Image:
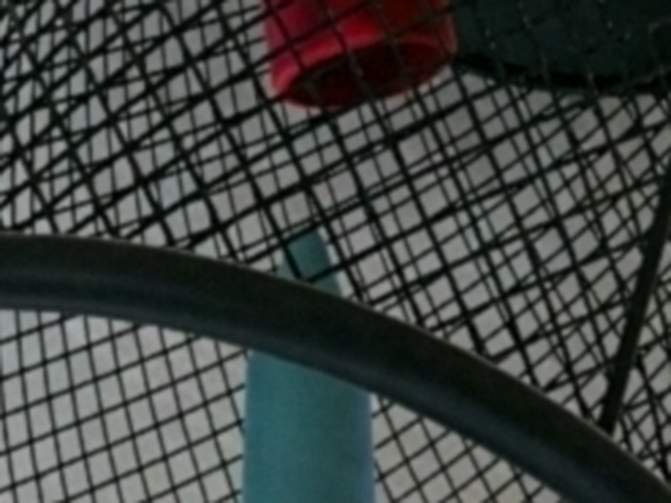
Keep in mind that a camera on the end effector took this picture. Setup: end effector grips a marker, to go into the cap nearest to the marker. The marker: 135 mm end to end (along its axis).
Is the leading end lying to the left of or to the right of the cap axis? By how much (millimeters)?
left, 8 mm
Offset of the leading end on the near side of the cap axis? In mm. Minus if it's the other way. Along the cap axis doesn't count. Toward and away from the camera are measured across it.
-4
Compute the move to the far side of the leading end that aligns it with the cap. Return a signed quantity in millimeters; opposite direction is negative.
-4
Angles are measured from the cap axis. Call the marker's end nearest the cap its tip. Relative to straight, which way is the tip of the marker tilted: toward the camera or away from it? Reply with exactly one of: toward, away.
away
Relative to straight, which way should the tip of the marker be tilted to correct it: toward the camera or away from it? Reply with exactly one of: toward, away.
toward
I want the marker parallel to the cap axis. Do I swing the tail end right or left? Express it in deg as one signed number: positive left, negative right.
-7
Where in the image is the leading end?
(306, 237)
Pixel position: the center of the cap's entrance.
(365, 75)
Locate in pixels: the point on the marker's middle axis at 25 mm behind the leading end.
(308, 470)
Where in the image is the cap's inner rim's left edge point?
(287, 92)
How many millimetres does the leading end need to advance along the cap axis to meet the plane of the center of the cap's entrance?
12 mm
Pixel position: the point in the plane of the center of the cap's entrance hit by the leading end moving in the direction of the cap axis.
(283, 108)
